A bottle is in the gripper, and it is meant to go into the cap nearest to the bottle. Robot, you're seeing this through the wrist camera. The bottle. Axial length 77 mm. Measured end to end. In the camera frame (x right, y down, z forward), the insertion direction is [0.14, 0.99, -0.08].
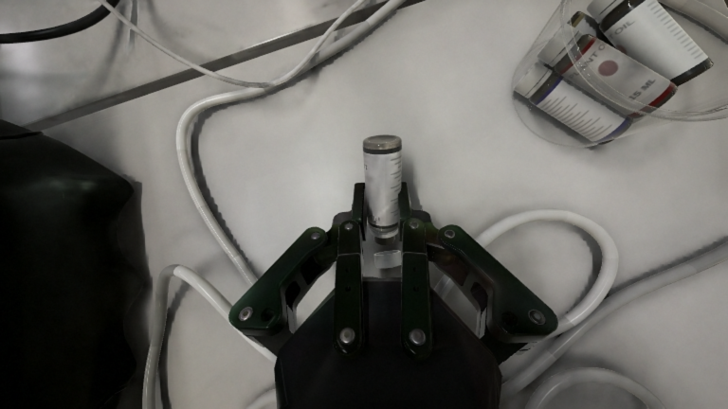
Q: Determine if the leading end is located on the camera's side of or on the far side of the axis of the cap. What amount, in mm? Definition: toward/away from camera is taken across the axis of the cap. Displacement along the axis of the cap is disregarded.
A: Unclear from this view: somewhere between 20 mm to the camera's side and 4 mm to the far side. I'd look again from closer, or from another side.
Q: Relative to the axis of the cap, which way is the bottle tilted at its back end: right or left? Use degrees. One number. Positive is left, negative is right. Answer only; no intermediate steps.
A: -5.6
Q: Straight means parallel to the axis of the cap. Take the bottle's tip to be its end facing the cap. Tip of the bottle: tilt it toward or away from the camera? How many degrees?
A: Toward, 34.2°
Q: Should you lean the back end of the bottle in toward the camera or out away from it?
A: away
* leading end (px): [384, 238]
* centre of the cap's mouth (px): [387, 252]
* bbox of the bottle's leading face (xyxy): [373, 232, 395, 245]
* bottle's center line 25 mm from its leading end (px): [383, 211]
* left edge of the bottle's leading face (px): [373, 239]
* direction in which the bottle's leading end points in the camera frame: [0.06, 0.87, 0.49]
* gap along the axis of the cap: 12 mm
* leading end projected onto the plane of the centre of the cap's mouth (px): [386, 254]
